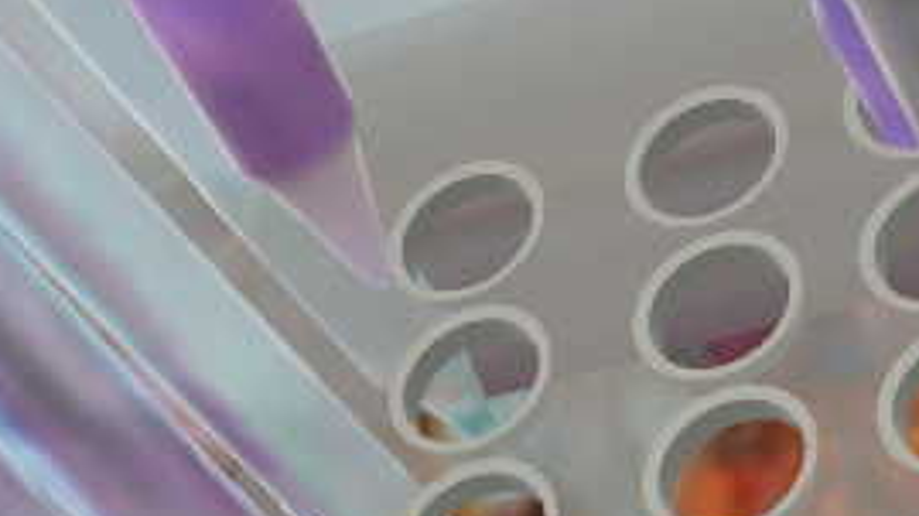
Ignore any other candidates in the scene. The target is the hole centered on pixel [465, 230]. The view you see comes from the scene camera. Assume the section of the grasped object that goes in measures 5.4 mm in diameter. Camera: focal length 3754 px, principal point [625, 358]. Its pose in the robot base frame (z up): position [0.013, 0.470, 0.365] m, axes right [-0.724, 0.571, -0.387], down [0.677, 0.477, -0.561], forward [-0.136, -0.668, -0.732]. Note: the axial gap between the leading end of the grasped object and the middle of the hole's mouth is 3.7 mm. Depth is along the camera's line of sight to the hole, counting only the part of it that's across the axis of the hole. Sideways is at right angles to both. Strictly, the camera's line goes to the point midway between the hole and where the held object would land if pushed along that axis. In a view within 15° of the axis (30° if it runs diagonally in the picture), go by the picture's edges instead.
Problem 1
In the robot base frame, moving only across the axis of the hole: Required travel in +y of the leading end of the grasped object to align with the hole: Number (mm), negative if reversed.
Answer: -2.4
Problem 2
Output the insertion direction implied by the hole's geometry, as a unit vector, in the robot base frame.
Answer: [0.00, 0.00, -1.00]
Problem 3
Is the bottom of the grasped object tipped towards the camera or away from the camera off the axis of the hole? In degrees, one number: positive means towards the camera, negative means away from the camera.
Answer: 13.3
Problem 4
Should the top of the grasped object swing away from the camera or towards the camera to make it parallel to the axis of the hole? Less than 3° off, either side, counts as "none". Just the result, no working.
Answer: Towards
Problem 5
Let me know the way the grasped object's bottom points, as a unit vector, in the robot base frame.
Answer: [0.13, 0.21, -0.97]
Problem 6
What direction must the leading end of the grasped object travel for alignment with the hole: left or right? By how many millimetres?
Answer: 7.7 mm right
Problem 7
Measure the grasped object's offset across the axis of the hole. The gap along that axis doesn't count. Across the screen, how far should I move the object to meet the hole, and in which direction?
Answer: 7.7 mm to the right
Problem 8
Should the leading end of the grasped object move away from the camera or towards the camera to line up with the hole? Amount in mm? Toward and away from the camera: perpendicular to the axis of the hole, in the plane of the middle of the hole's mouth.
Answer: 3.7 mm away
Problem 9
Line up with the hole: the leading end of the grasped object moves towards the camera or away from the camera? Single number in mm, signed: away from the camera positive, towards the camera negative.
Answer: 3.7
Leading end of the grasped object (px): [385, 287]
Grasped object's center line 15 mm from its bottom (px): [298, 140]
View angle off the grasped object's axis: 59.3°
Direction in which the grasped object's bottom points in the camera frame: [0.40, 0.73, 0.55]
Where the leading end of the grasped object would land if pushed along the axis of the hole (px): [406, 314]
